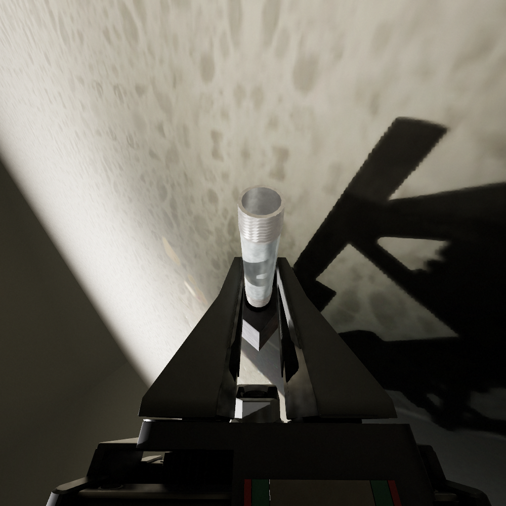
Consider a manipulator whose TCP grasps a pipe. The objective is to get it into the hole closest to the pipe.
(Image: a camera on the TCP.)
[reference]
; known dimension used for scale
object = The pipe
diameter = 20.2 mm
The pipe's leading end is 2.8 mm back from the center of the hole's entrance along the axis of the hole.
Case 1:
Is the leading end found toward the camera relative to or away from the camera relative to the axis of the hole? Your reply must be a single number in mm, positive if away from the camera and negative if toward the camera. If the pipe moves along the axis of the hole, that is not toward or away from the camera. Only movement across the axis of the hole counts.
2

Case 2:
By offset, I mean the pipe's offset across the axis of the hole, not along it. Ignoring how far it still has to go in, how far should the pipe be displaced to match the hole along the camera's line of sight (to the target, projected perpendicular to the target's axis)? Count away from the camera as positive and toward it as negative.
-2 mm

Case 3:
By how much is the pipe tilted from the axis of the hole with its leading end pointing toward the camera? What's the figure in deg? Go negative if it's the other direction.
-6.3

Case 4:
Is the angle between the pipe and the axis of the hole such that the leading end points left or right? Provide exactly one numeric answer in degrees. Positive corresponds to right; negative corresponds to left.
-0.3
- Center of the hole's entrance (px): [257, 299]
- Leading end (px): [258, 295]
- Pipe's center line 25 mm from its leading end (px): [258, 281]
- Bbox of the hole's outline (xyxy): [244, 287, 271, 312]
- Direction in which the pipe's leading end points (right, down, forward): [0.01, 0.55, 0.84]
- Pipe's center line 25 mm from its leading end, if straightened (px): [258, 278]
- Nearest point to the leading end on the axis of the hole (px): [257, 297]
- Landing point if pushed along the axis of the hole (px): [258, 297]
